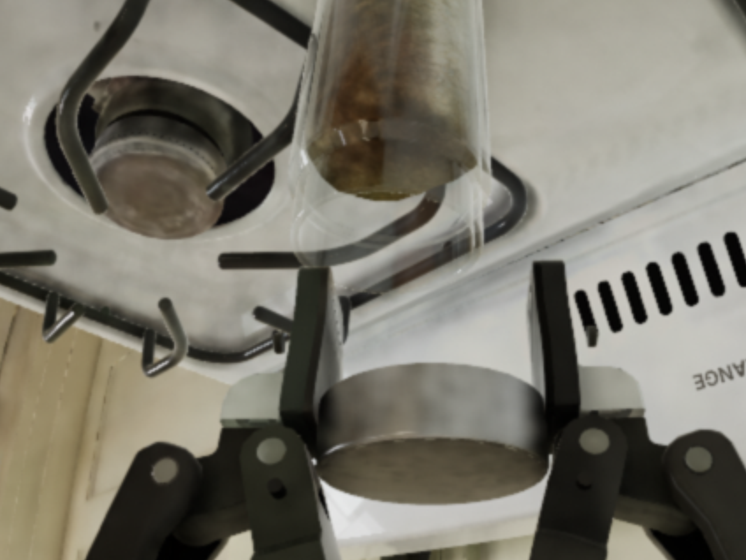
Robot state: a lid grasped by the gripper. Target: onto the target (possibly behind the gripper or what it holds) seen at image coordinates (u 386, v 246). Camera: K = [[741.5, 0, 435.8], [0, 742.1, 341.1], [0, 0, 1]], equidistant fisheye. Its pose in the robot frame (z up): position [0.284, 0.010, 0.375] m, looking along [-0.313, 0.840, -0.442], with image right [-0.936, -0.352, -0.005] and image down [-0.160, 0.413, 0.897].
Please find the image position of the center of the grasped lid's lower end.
(432, 409)
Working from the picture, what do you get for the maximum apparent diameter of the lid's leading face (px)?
226
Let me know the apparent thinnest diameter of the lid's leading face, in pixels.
86
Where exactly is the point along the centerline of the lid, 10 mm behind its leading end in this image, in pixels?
(432, 457)
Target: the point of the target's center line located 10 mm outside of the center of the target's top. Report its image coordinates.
(384, 289)
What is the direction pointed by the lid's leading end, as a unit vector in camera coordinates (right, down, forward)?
[0.00, -0.89, 0.46]
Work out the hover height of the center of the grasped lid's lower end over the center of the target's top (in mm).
29.5
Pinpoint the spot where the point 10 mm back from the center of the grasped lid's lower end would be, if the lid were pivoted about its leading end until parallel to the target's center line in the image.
(431, 458)
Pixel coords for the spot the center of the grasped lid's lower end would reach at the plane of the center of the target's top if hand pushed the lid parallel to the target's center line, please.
(433, 281)
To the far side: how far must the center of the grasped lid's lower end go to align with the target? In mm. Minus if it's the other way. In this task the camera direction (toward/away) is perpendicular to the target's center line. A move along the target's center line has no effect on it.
-12.9
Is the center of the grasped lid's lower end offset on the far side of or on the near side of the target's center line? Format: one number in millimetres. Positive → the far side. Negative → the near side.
+12.9
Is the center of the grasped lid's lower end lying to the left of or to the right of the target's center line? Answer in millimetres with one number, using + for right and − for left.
+9.9
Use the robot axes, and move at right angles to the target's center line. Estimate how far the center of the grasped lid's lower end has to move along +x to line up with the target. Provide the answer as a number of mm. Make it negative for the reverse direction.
+13.4
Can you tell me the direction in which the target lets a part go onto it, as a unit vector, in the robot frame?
[0.00, 0.00, -1.00]
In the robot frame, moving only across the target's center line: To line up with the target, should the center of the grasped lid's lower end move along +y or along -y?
-y
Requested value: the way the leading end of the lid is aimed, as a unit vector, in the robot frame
[0.00, 0.02, -1.00]
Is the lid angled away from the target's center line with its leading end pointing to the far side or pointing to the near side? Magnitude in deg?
1° to the far side
